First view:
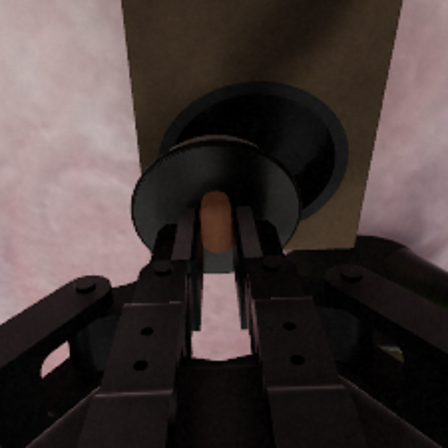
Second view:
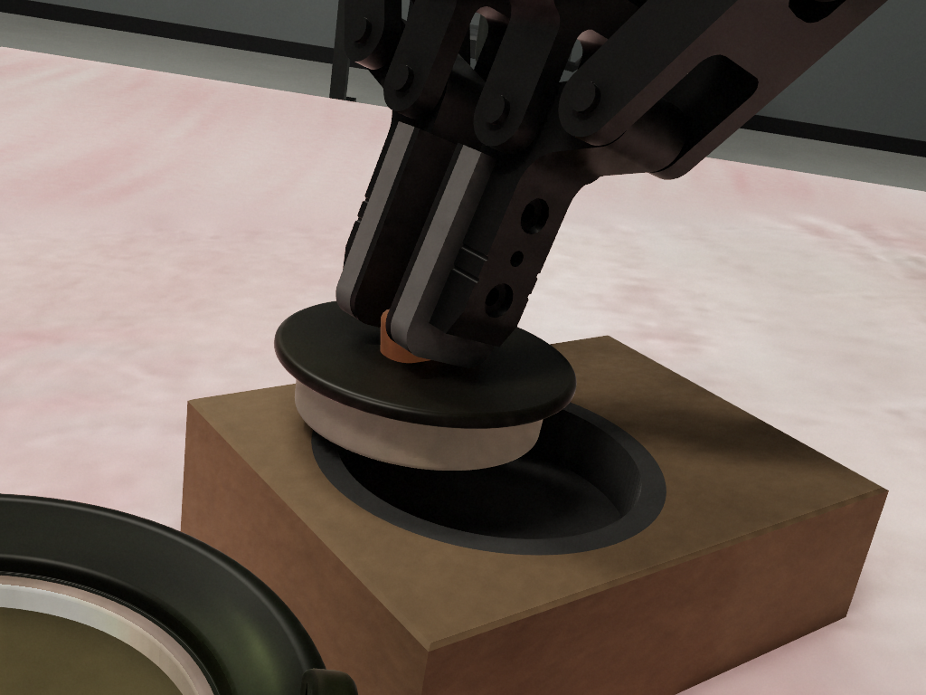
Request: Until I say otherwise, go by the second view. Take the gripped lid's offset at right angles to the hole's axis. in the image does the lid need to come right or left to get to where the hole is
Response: right
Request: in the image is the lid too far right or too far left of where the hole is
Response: too far left
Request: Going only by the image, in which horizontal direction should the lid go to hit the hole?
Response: Rightward
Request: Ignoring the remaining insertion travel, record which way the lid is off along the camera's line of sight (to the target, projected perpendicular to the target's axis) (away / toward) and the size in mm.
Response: Away, 6 mm
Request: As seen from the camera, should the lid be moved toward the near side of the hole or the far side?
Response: near
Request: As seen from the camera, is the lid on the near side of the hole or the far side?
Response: far
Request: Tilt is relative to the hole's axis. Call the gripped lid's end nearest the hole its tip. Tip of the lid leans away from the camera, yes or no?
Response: No
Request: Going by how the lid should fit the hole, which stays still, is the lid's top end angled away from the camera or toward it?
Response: The top end is angled 1.6 degrees away from the camera.
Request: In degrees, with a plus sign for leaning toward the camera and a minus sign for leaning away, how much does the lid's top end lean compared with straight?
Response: -1.6°
